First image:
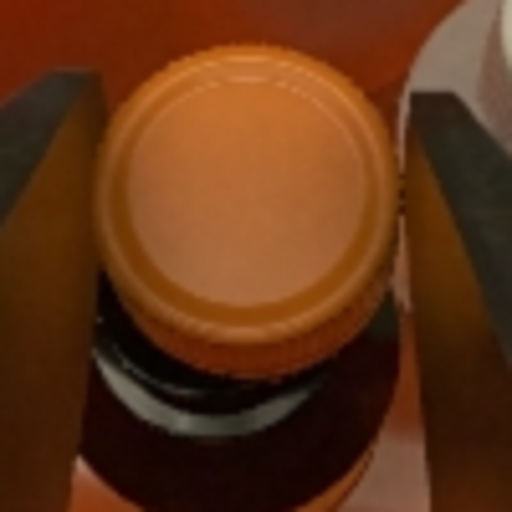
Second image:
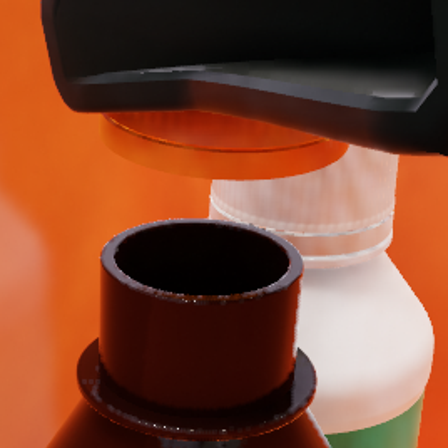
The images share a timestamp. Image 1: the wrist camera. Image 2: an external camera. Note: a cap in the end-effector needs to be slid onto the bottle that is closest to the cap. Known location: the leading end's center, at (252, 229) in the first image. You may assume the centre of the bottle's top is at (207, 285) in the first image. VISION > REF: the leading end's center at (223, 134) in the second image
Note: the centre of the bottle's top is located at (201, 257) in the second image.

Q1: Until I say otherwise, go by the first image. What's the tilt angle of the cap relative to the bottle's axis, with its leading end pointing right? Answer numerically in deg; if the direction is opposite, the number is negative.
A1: 0

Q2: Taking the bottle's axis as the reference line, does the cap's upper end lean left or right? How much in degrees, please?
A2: 0 degrees
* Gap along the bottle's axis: 13.1 mm
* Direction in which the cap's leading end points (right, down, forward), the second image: [-0.03, 0.88, 0.48]
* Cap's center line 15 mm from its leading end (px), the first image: (246, 193)

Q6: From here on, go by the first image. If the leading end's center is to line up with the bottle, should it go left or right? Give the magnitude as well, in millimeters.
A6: Left, 5.2 mm
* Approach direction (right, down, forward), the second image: [-0.02, 0.89, 0.47]
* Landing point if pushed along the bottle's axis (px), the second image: (217, 238)
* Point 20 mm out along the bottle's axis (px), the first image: (194, 242)

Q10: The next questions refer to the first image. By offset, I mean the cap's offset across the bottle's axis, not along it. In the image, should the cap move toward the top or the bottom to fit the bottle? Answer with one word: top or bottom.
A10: bottom

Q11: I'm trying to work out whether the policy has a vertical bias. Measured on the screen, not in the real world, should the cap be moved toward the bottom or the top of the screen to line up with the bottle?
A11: Bottom

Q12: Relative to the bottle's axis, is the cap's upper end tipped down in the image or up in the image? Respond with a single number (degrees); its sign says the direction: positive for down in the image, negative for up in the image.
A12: +1
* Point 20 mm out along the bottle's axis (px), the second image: (209, 91)
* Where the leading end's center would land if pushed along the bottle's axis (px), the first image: (256, 257)

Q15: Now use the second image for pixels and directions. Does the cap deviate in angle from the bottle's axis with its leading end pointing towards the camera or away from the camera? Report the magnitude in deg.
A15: Away, 1 degree
